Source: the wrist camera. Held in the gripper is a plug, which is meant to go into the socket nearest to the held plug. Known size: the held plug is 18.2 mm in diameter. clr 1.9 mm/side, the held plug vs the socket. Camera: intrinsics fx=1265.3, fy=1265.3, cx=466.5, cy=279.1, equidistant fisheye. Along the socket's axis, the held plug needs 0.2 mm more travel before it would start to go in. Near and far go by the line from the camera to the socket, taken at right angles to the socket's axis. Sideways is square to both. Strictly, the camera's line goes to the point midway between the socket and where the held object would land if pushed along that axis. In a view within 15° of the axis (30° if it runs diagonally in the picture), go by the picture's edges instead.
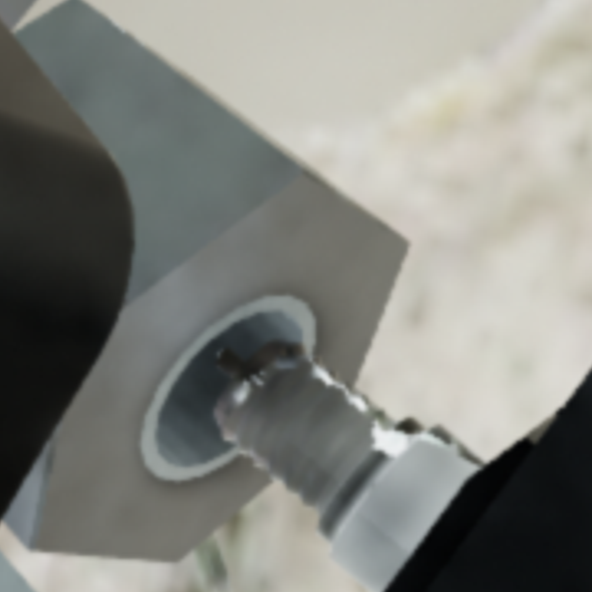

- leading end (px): [218, 352]
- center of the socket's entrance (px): [231, 390]
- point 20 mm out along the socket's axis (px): [352, 500]
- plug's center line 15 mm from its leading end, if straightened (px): [311, 436]
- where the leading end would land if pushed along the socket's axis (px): [217, 351]
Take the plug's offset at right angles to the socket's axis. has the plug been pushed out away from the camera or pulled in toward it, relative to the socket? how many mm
pulled in toward the camera, 8.1 mm
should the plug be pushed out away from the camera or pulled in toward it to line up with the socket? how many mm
pushed out away from the camera, 8.1 mm
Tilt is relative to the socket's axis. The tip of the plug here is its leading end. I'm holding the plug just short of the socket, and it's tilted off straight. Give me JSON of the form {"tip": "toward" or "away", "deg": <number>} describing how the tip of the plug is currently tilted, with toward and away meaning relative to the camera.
{"tip": "toward", "deg": 14}
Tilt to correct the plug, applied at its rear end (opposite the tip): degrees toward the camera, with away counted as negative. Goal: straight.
14°
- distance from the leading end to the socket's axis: 8.4 mm
